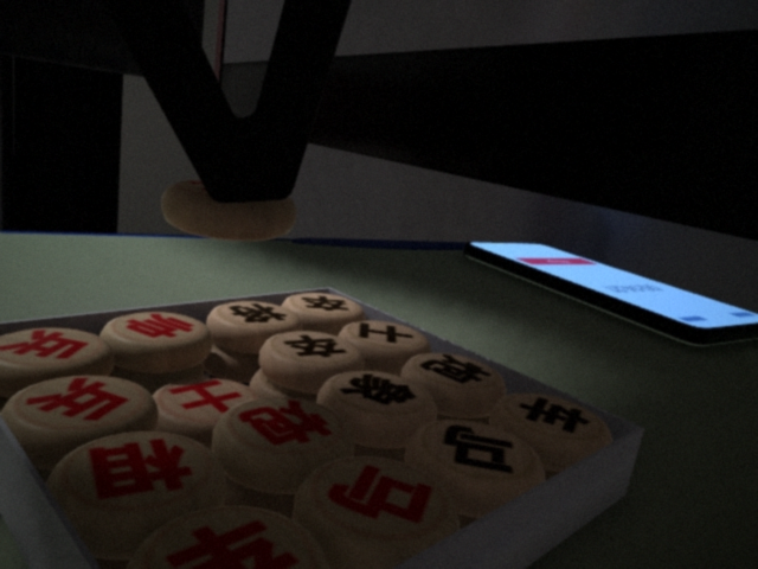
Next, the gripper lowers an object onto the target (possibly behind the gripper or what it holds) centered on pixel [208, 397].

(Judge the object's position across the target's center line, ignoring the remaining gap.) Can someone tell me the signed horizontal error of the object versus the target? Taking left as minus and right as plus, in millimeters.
+1.4 mm
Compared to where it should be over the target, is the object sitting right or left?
right
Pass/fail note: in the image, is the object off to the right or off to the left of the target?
Off to the right
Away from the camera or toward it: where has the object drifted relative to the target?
Toward it
